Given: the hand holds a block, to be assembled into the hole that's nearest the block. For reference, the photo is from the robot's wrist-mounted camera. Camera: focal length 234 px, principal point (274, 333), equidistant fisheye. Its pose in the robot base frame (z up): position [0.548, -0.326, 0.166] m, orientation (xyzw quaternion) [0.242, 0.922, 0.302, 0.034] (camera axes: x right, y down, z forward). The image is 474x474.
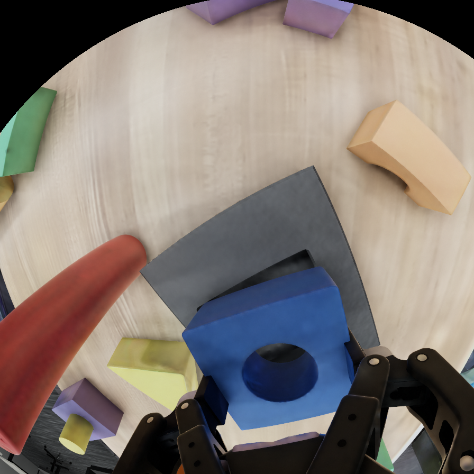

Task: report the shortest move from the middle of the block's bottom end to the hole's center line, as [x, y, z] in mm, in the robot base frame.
[-0.9, -1.6, 0.0]
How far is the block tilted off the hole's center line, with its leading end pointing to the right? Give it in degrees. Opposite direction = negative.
5
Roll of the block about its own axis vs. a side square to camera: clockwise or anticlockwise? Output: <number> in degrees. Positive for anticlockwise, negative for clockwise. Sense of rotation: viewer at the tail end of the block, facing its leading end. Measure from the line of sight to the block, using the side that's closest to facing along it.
18
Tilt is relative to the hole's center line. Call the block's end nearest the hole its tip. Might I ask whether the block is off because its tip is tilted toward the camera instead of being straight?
No
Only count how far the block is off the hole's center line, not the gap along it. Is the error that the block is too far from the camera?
Yes
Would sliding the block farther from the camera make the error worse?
Yes
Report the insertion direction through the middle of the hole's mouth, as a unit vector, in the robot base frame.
[0.00, 0.00, -1.00]
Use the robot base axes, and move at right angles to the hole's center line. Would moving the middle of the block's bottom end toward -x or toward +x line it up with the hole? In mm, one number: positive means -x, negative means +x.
1
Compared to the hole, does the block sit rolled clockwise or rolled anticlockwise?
clockwise
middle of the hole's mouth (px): (278, 326)
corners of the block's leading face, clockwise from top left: (201, 303), (323, 263), (347, 367), (247, 392)
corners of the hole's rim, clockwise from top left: (194, 309), (308, 246), (349, 342), (257, 383)
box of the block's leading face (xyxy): [201, 263, 347, 392]
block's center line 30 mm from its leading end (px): (279, 366)
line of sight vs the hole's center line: 34 deg
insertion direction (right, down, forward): [-0.08, -0.57, 0.82]
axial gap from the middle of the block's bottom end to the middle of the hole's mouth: 10 mm
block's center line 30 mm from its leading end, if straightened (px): (285, 370)
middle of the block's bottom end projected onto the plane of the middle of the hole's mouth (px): (278, 329)
